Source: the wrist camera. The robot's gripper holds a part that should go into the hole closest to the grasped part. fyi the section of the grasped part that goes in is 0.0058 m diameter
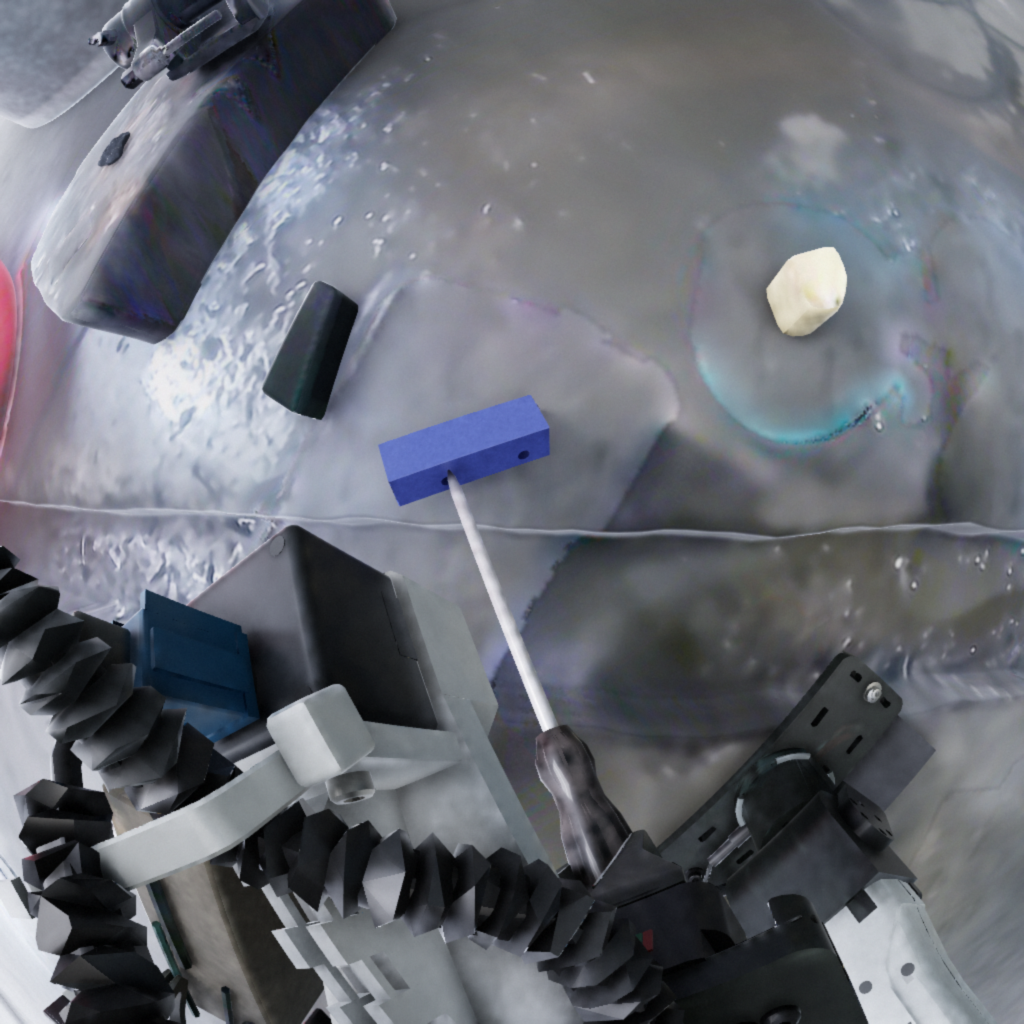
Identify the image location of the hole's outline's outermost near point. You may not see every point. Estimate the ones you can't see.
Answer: (446, 477)
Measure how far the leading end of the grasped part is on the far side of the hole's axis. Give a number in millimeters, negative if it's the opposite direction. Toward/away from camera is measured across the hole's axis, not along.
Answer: -8.6
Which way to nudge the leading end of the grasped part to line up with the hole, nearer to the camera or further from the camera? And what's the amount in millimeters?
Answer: Further, 8.6 mm
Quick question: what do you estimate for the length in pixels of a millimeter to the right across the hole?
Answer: 1.9
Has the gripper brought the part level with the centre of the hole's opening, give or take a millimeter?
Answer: Yes
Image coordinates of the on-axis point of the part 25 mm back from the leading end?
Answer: (461, 504)
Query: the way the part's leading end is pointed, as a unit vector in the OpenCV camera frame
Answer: [-0.33, -0.69, 0.65]
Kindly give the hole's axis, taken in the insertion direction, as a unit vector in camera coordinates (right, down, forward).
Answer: [-0.35, -0.77, 0.53]
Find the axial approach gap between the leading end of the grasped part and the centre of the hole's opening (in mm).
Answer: 0.8 mm
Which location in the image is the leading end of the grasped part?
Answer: (448, 470)
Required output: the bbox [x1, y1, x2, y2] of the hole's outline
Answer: [441, 476, 453, 485]
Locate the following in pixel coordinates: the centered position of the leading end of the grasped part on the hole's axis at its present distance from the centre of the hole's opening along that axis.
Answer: (447, 482)
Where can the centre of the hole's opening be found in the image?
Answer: (447, 481)
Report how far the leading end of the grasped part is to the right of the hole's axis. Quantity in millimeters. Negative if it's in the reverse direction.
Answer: 2.5
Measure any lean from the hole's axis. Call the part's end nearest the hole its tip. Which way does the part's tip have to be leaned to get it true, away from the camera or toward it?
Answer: Toward
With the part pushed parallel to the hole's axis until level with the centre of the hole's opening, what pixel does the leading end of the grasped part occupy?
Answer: (448, 469)
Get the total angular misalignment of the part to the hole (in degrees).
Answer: 9 degrees
